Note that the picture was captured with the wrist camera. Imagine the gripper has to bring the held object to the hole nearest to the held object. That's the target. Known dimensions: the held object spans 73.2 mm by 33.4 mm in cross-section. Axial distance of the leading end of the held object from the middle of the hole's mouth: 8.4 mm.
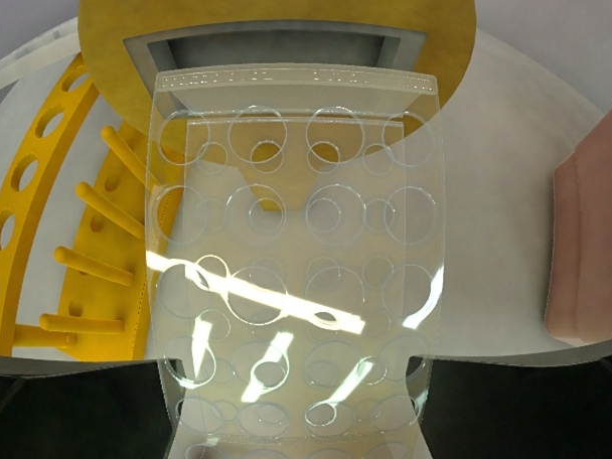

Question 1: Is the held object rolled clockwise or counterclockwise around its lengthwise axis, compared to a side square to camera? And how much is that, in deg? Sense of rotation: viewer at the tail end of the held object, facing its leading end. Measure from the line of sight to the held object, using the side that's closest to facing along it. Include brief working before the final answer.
Across its leading end, its midline runs from [178, 94] to [413, 97]
Square to the camera, that would run from [178, 95] to [414, 96]
So it's rolled about 1° clockwise
Final answer: clockwise, 1 deg
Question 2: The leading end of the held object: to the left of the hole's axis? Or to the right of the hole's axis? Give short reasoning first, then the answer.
Leading end at [296, 89], hole at [272, 73]
Gap along the axis ≈ 8.4 mm
Pushed straight in, it lands at [296, 71]
Its miss has a component of 23.2 px right
Scale that way ≈ 3.2 px/mm
Offset = 23.2 / 3.2 = 7.2 mm
Final answer: right
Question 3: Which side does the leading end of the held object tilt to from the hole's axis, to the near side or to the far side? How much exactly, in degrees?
near side, 20 deg
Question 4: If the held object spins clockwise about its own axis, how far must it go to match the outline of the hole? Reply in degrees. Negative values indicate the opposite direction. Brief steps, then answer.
Across its leading end, its midline runs from [178, 94] to [413, 97]
Matched to the hole, that would run from [177, 94] to [413, 97]
So it's rolled about 0°
Final answer: 0
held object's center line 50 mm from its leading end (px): [295, 261]
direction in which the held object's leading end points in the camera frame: [0.00, -1.00, -0.01]
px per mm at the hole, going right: 3.2
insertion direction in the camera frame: [-0.02, -0.94, 0.34]
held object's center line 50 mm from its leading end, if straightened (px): [298, 259]
